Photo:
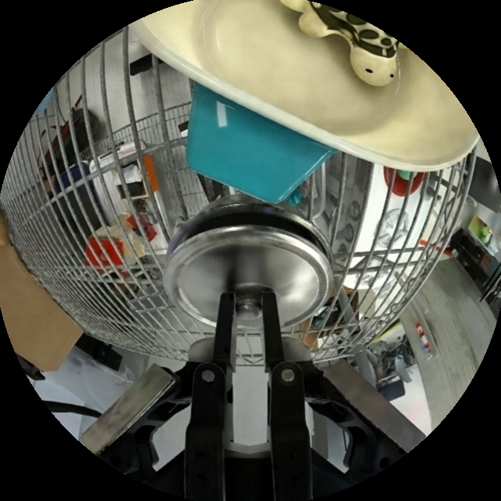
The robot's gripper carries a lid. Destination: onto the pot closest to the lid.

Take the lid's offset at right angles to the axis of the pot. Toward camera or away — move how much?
6 mm toward the camera.
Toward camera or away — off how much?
6 mm away from the camera.
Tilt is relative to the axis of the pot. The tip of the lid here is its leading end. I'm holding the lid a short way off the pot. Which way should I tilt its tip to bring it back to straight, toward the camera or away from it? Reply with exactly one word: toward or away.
away
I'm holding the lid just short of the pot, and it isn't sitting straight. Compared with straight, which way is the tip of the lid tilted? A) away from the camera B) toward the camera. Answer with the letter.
B
